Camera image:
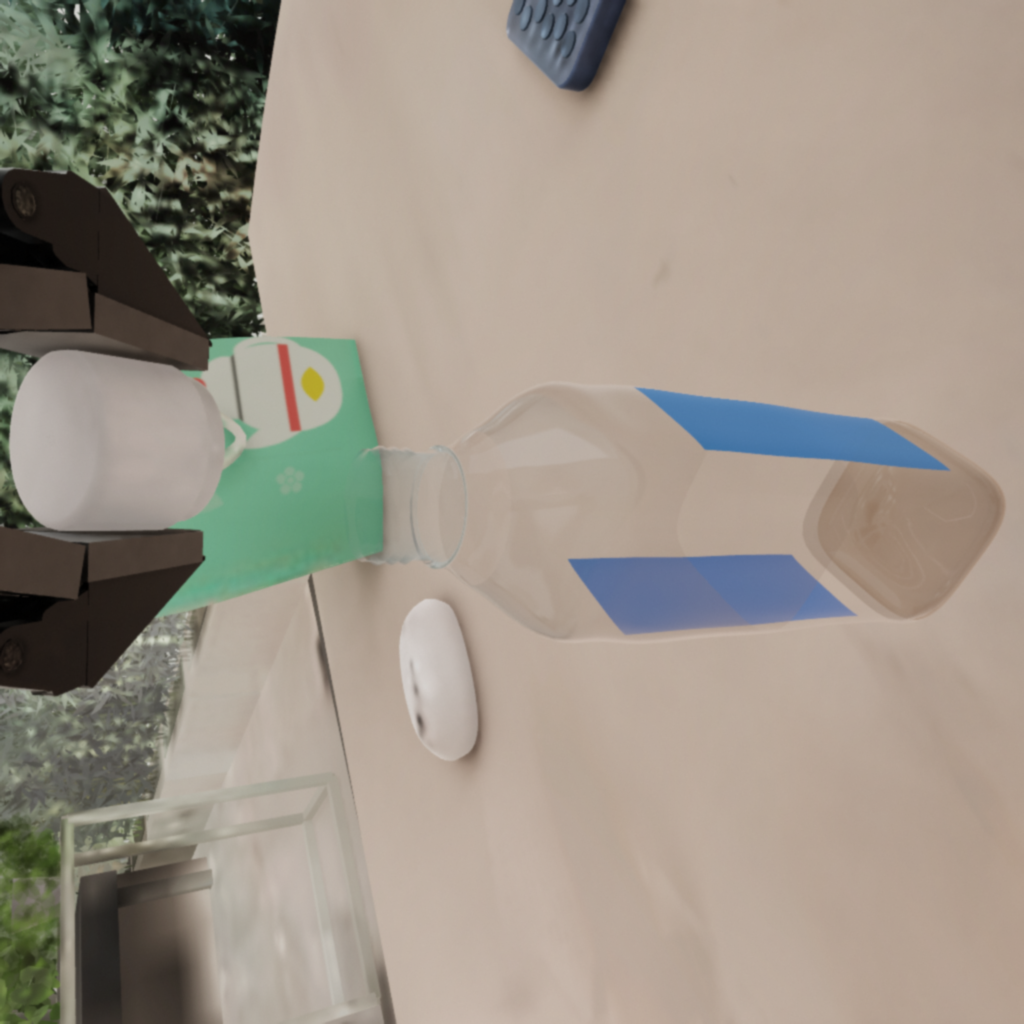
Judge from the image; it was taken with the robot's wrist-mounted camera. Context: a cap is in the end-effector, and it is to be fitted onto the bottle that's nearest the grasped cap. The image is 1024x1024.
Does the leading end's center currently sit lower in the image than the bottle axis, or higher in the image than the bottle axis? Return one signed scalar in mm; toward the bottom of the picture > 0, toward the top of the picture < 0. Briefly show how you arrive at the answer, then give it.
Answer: Leading end at (178, 448), bottle at (371, 505)
Gap along the axis ≈ 40.3 mm
Pushed straight on, it lands at (371, 459)
Its miss has a component of 45.6 px toward the top of the picture
Scale that way ≈ 4.45 px/mm
Offset = 45.6 / 4.45 = 10.2 mm
Final answer: -10.2
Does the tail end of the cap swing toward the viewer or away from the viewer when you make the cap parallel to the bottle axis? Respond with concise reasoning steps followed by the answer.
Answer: If it were straight, the cap would be seen about 82° from end-on
It's seen about 56° from end-on
Its tail end leans 82 - 56 = 26° toward the viewer, so its leading end points away from the viewer
Final answer: Away
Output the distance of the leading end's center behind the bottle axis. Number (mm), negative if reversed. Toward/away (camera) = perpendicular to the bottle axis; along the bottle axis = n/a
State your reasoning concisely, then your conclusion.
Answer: Leading end at (178, 448), bottle at (371, 505)
Gap along the axis ≈ 40.3 mm
Pushed straight on, it lands at (371, 459)
Its miss has a component of 1.9 px away from the viewer
Scale that way ≈ 1.59 px/mm
Offset = 1.9 / 1.59 = 1.2 mm
Final answer: +1.2
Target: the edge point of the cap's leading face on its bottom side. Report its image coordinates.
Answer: (176, 522)
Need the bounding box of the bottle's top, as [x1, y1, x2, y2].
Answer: [351, 445, 394, 564]
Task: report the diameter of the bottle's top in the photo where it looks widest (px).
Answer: 119
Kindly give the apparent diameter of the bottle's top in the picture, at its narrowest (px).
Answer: 43
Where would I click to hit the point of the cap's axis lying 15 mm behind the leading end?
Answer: (105, 443)
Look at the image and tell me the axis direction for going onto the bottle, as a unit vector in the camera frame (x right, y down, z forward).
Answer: [0.86, 0.02, 0.51]
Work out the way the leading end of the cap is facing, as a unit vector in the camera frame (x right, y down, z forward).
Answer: [0.54, 0.00, 0.84]
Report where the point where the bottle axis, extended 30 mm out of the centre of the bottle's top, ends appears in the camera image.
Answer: (232, 501)
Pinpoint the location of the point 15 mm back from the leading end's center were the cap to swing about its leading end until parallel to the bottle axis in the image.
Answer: (93, 444)
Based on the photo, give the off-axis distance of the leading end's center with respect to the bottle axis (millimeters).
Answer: 10.3
